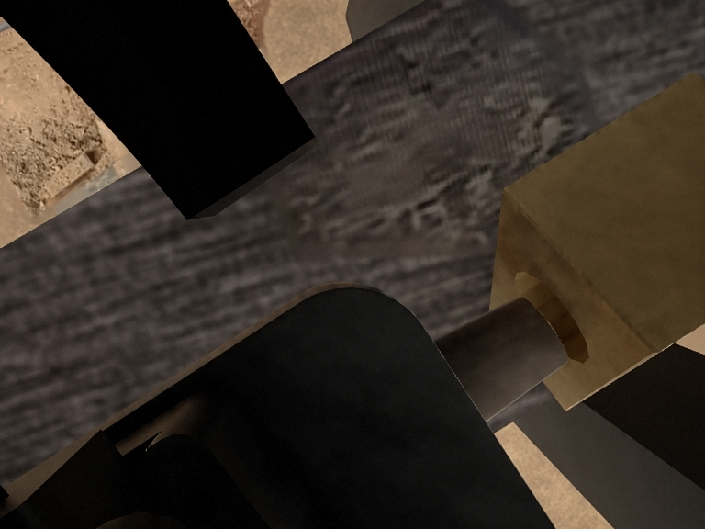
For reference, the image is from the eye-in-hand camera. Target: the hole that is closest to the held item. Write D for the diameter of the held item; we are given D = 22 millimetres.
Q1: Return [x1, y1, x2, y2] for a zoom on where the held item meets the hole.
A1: [415, 170, 705, 460]
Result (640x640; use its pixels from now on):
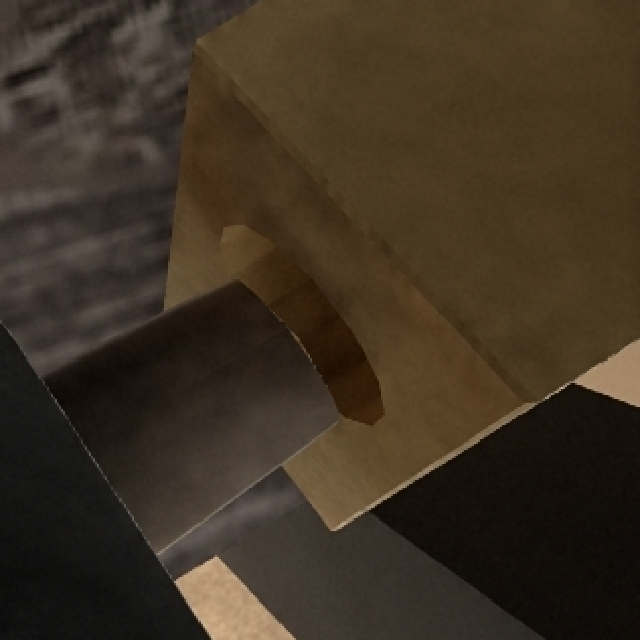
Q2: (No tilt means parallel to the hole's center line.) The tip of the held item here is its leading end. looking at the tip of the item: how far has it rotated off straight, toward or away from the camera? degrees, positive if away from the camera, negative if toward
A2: -6.2°
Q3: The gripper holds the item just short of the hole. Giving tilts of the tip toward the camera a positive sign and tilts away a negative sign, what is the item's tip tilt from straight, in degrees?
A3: +6.2°
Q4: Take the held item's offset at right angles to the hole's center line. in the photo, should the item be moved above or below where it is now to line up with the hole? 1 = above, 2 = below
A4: 1
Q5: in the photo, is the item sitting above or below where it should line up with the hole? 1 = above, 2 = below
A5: 2
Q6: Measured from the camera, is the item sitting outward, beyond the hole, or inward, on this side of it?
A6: Inward
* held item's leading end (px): (298, 339)
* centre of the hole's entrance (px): (295, 323)
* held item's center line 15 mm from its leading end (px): (175, 414)
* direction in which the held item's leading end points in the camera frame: [0.83, -0.55, -0.09]
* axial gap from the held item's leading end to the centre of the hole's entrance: 3.1 mm
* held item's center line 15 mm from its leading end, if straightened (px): (177, 414)
